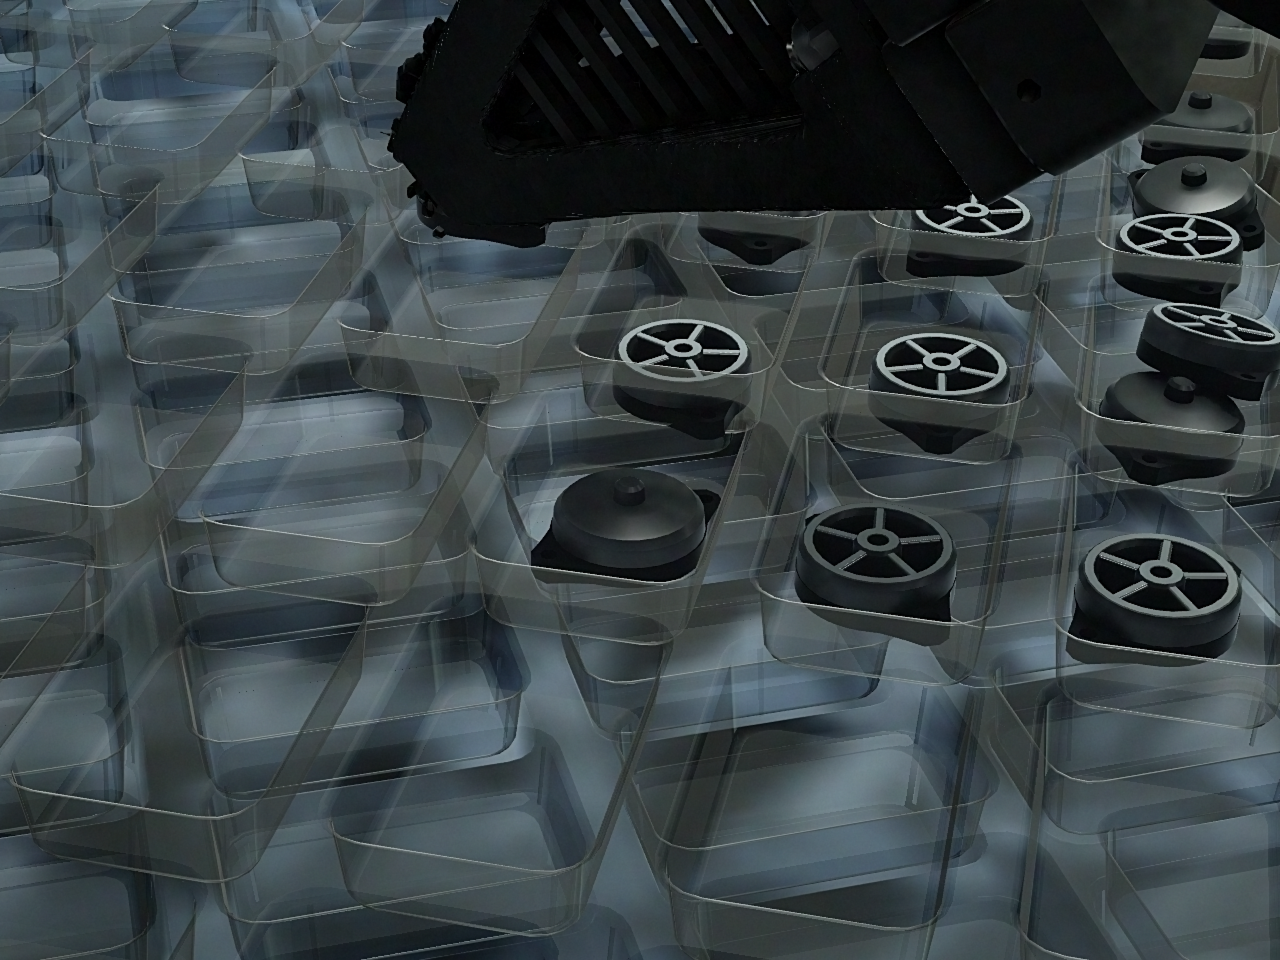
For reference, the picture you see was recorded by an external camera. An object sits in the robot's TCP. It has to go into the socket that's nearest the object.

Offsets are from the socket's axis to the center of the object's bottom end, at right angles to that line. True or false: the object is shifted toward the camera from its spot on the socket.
True

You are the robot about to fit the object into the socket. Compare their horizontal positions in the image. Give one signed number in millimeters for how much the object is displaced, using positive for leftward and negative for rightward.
-3 mm
